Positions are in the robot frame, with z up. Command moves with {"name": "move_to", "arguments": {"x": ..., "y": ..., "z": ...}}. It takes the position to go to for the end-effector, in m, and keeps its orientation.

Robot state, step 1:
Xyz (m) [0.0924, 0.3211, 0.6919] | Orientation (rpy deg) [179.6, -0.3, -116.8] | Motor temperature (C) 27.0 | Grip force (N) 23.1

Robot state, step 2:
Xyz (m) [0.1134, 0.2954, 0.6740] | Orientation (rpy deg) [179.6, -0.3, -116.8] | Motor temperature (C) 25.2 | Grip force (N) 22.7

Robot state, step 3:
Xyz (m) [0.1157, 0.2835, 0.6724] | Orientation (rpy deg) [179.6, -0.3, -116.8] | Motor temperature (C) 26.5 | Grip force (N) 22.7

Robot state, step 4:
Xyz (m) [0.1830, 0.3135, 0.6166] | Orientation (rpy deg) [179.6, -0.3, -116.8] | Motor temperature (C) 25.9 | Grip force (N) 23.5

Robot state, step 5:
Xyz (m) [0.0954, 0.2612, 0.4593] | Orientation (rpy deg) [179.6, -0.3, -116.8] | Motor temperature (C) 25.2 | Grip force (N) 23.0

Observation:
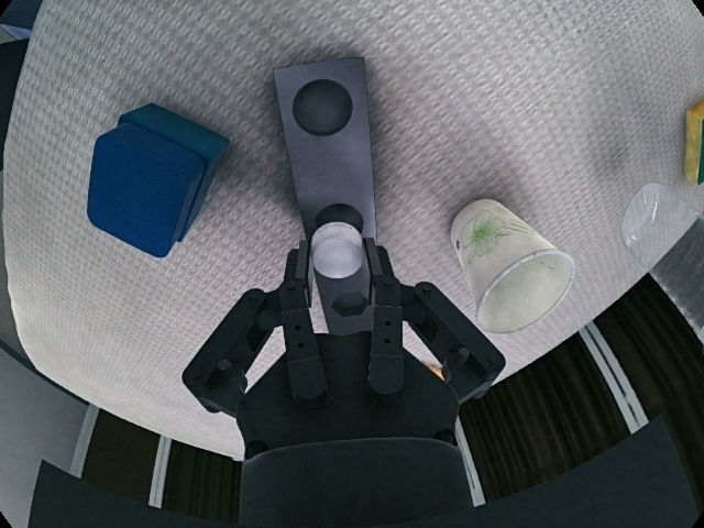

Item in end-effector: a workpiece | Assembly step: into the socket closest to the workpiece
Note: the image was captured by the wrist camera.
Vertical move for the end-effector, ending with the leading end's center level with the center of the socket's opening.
{"name": "move_to", "arguments": {"x": 0.0954, "y": 0.2612, "z": 0.4498}}
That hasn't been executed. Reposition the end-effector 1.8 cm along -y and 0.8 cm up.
{"name": "move_to", "arguments": {"x": 0.0954, "y": 0.2432, "z": 0.4673}}
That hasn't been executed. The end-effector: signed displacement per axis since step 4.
[-0.0876, -0.0523, -0.1573]
